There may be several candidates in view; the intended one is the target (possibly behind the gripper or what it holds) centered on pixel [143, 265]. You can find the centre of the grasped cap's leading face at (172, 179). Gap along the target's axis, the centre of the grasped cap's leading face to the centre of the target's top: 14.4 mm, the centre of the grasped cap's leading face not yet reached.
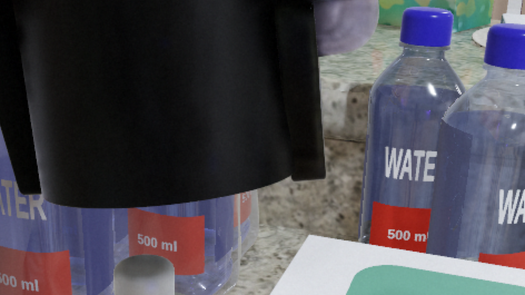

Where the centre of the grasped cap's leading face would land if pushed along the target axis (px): (173, 242)
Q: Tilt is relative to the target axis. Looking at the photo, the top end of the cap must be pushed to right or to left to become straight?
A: right
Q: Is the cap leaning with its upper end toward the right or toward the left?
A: Its upper end is leaning toward the left.
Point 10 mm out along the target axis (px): (142, 218)
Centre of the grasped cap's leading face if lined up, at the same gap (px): (142, 197)
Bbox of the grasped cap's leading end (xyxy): [42, 157, 296, 208]
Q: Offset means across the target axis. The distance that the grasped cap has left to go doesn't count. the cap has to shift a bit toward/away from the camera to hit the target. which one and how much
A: toward, 10.0 mm
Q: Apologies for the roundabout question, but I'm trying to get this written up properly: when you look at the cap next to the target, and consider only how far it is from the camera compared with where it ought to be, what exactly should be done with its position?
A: Move it closer to the camera
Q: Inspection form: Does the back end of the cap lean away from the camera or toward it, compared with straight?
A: The back end leans 10° away from the camera.
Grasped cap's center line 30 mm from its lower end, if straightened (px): (171, 32)
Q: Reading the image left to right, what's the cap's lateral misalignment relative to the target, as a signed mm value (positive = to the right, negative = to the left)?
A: +6.1 mm
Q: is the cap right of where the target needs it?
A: yes
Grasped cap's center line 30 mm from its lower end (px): (155, 31)
